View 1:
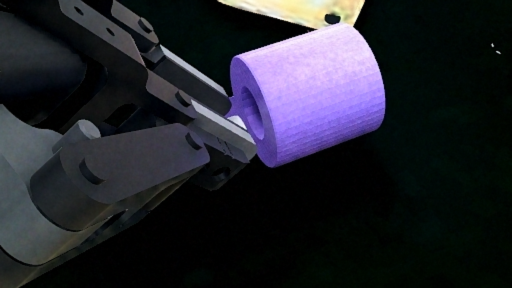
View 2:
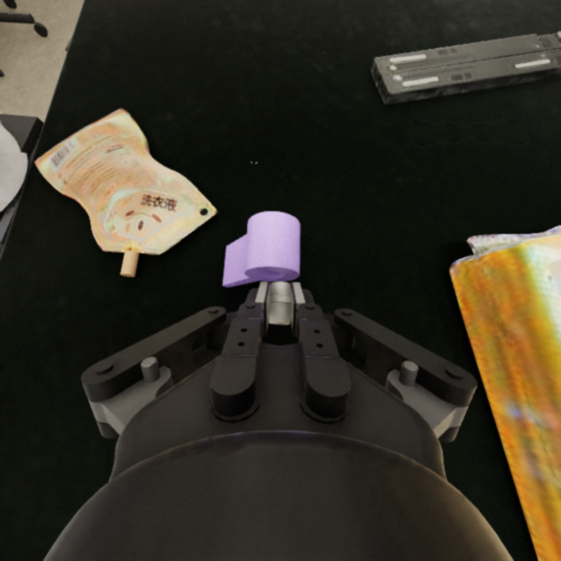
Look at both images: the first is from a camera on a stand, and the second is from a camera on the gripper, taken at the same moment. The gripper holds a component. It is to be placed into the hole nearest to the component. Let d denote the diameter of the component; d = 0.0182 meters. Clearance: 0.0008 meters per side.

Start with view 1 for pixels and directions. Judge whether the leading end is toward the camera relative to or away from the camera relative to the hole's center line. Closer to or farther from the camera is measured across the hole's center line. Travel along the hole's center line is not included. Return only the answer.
toward
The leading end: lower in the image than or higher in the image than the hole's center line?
lower
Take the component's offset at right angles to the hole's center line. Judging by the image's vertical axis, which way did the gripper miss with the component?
Down
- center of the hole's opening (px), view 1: (252, 113)
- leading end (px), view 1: (244, 135)
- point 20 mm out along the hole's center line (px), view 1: (199, 131)
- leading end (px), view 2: (280, 283)
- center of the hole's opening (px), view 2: (272, 275)
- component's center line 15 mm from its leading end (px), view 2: (280, 303)
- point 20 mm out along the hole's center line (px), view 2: (271, 301)
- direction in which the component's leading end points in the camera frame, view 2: [0.03, -0.96, 0.26]
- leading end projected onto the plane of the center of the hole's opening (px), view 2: (280, 276)
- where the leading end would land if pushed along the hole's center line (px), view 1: (260, 129)
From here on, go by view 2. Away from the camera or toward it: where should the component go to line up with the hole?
Toward it
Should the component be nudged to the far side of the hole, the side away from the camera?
No
